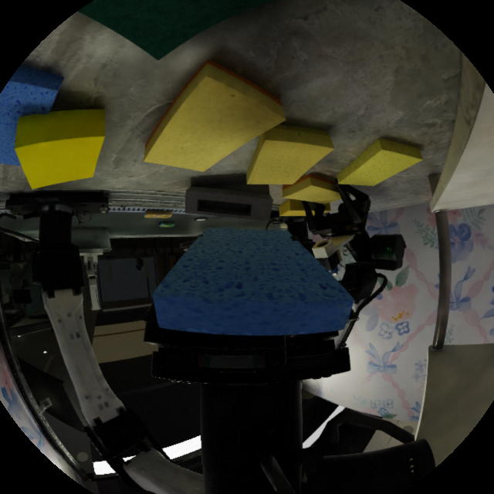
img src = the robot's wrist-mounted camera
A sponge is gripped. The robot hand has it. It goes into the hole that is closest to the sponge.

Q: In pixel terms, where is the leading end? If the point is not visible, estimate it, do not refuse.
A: [247, 236]
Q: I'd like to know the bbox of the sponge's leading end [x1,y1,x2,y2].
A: [206, 227, 288, 246]
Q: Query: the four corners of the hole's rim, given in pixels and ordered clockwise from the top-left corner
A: [197, 199], [252, 204], [250, 216], [196, 211]
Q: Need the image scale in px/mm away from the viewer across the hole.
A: 0.7
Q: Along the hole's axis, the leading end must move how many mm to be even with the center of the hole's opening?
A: Hard to tell at this size: probably 105 to 134 mm. A closer look would help.
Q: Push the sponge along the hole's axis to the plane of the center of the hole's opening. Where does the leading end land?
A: [243, 205]
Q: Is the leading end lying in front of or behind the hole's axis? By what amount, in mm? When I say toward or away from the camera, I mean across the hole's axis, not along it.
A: In front, 4.5 mm
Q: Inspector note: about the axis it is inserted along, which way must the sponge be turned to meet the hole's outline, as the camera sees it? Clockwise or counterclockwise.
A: clockwise
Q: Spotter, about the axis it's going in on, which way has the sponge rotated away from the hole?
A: Counterclockwise
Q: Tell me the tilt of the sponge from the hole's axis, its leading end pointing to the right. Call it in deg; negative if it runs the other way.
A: 2.0
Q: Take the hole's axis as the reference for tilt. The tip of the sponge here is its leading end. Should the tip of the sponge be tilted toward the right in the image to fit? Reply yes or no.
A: no
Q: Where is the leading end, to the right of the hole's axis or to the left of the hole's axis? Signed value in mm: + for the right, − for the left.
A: 27.5
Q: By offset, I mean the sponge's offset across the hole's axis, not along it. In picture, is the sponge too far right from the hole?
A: Yes
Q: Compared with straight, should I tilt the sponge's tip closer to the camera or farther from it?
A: Closer to the camera.
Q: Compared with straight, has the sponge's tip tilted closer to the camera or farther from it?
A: Farther from the camera.
